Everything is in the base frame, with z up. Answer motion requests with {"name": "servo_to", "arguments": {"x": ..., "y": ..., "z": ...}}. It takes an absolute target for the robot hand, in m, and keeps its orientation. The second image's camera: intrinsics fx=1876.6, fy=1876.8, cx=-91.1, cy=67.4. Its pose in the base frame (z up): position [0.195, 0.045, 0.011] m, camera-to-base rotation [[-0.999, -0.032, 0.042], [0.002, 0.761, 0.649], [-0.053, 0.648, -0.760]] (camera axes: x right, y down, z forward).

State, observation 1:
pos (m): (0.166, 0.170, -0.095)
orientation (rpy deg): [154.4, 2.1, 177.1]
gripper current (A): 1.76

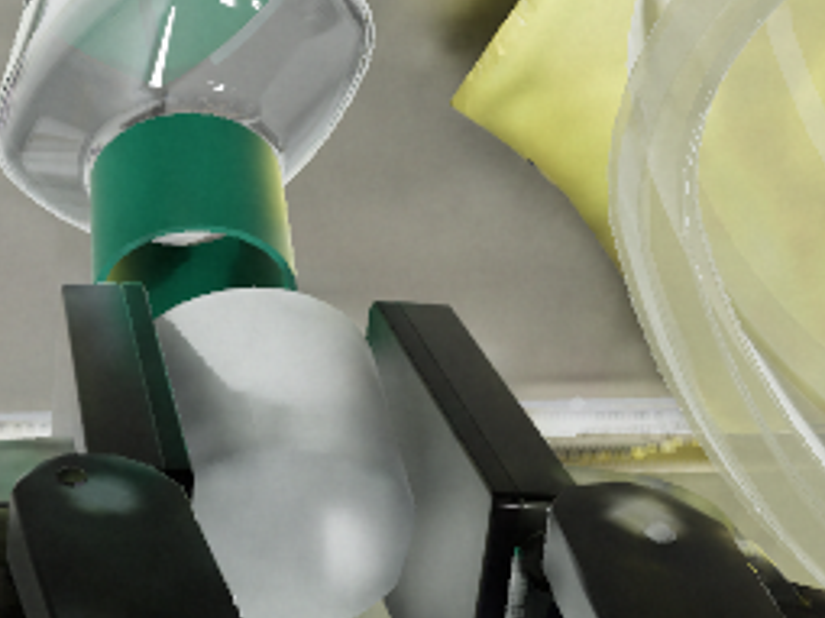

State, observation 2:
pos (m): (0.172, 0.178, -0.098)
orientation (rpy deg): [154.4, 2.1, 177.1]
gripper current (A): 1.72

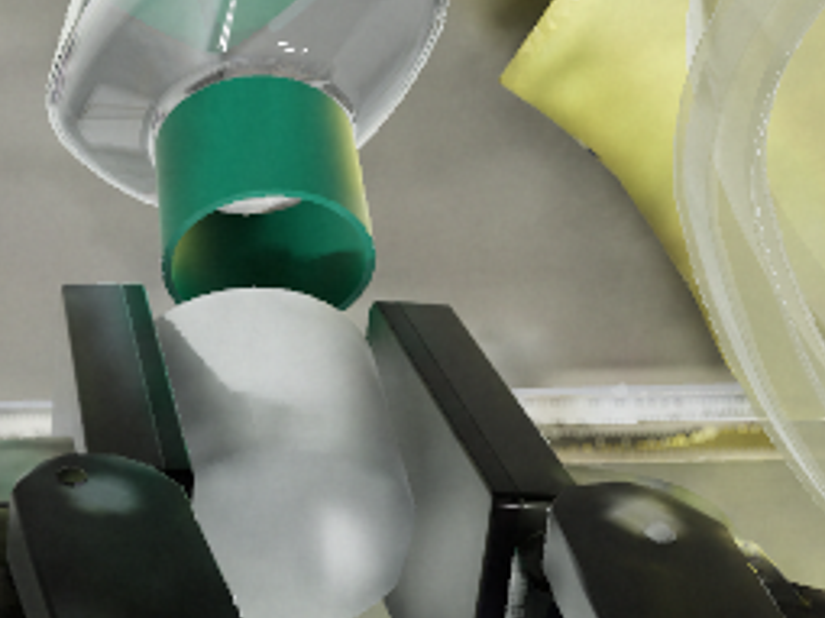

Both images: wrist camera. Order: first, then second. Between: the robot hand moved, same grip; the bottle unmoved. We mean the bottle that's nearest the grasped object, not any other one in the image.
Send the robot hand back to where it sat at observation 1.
{"name": "servo_to", "arguments": {"x": 0.166, "y": 0.170, "z": -0.095}}
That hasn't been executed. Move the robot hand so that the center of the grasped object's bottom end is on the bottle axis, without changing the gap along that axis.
{"name": "servo_to", "arguments": {"x": 0.168, "y": 0.181, "z": -0.098}}
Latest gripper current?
1.72 A
